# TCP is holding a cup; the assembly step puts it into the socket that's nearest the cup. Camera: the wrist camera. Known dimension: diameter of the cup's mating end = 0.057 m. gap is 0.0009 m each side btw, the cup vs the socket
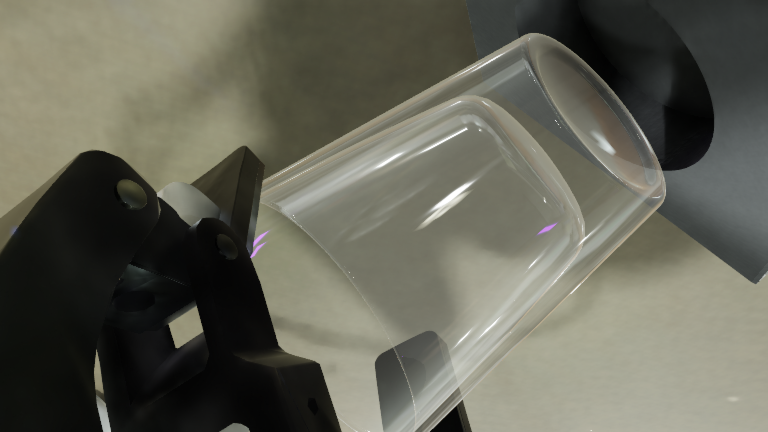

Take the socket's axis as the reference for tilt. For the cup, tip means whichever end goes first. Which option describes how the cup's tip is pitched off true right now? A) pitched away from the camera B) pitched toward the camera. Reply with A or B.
B
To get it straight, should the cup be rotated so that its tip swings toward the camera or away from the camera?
Away from the camera
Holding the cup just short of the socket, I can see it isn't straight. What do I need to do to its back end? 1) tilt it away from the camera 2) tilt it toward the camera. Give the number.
2
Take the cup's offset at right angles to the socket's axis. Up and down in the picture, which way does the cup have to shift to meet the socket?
Up
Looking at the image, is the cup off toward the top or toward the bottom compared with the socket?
It's off toward the bottom of the image.
